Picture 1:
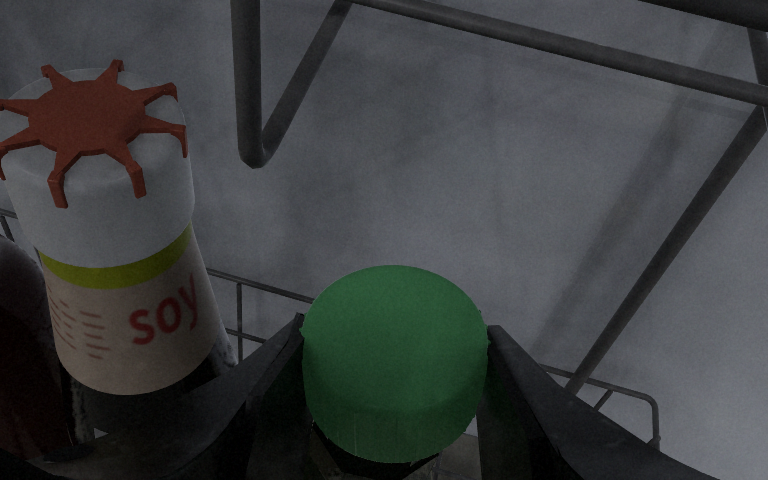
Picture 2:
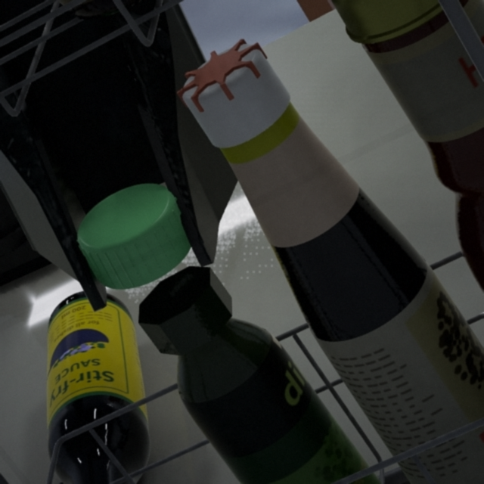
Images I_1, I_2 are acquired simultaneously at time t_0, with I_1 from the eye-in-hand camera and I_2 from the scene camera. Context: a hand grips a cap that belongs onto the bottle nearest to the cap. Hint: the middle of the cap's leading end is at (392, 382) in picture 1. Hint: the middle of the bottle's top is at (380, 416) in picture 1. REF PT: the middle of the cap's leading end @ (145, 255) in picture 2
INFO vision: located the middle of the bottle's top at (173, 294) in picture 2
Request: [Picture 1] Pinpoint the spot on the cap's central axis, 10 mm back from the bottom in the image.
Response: (393, 353)

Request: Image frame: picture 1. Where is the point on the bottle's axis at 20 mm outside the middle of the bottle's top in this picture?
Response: (393, 374)

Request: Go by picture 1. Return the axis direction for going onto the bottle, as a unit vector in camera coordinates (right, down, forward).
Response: [-0.13, 0.64, 0.75]

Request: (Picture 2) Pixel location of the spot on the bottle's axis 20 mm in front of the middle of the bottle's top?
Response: (143, 251)

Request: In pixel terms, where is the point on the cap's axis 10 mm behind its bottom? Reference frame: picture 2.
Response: (133, 232)

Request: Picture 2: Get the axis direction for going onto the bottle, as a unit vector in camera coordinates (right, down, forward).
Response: [0.50, 0.75, 0.43]

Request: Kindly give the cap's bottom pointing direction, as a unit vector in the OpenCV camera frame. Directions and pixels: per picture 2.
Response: [0.38, 0.76, 0.52]

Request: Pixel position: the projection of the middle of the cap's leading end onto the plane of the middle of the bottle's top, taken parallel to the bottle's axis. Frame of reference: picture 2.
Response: (173, 293)

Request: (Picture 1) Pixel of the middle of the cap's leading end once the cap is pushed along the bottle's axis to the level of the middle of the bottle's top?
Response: (381, 420)

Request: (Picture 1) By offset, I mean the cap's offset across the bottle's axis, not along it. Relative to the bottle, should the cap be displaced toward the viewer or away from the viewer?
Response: Away from the viewer

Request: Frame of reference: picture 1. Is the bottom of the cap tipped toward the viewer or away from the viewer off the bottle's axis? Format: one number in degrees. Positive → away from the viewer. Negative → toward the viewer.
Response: -3

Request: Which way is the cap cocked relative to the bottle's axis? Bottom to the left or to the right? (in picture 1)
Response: right

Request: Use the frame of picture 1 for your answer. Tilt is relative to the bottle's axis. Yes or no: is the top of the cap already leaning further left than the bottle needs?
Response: yes

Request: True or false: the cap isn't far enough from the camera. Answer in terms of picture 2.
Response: False

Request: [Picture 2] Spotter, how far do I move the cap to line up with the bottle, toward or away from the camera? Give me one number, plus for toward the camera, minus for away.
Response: +1 mm

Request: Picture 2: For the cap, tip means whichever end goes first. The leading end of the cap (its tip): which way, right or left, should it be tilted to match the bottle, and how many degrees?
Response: Right, 6°

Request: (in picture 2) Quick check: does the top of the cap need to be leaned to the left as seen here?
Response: Yes.
